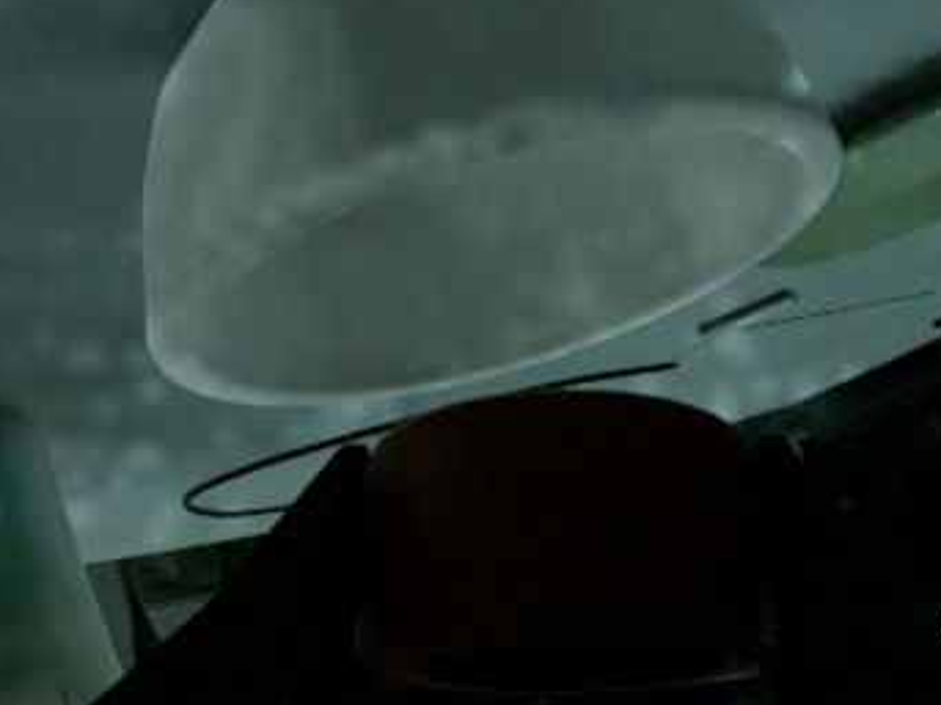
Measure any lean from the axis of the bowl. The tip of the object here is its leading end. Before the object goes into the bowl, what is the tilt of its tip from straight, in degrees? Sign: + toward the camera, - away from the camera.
-18°
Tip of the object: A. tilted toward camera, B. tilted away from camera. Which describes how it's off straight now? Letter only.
B
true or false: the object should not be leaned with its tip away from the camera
true
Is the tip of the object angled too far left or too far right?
Too far right
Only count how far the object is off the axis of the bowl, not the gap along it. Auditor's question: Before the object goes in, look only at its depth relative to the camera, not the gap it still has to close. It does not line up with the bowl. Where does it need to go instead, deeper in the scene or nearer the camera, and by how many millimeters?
Deeper in the scene, 4.2 mm
